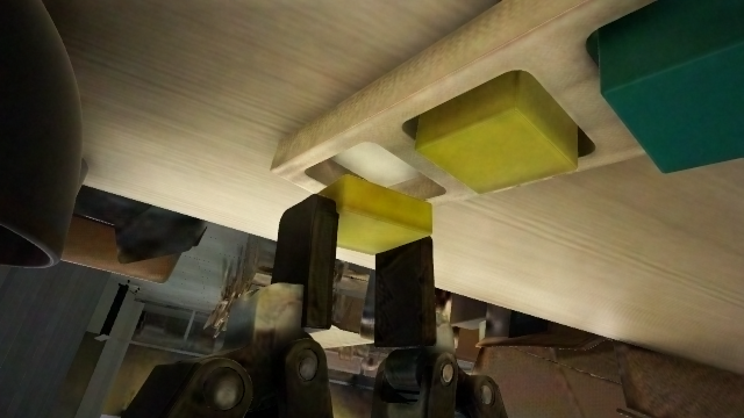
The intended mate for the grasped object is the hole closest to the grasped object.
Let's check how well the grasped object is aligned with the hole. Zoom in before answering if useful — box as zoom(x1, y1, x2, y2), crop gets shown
zoom(240, 0, 560, 320)
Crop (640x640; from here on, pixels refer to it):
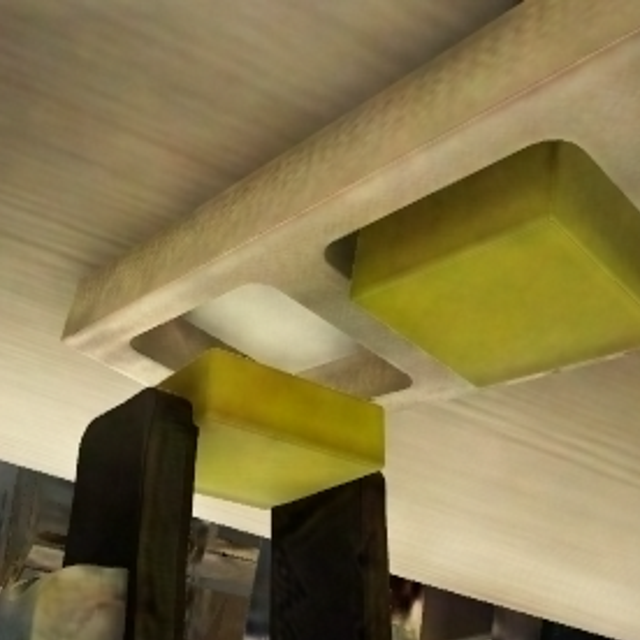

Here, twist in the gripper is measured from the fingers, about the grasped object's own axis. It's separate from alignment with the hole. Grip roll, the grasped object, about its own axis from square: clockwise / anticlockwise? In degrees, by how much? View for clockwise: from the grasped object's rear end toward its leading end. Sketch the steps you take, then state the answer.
Across its leading end, its midline runs from (157,380) to (323,432)
Square in the fingers, that would run from (162,377) to (317,434)
So it's rolled about 5° anticlockwise
=> anticlockwise, 5°

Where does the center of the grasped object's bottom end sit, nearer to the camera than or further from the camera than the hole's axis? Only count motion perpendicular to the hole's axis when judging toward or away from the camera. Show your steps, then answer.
Leading end at (245,407), hole at (268,363)
Gap along the axis ≈ 14.5 mm
Pushed straight in, it lands at (261,330)
Its miss has a component of 30.9 px nearer to the camera
Scale that way ≈ 2.67 px/mm
Offset = 30.9 / 2.67 = 11.6 mm
=> nearer

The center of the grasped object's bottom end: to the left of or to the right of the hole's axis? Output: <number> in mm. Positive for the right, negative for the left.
-2.3

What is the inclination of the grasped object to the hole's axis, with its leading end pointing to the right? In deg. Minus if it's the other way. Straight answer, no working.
-8

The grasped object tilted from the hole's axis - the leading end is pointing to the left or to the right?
left

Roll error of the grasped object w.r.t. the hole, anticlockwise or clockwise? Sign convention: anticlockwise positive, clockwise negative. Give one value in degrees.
6

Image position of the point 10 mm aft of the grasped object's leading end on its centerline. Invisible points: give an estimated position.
(242,466)

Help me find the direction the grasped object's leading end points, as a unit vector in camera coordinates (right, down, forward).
[0.04, -0.92, 0.38]

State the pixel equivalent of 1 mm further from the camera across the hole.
2.5

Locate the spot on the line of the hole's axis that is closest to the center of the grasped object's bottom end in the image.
(253,436)
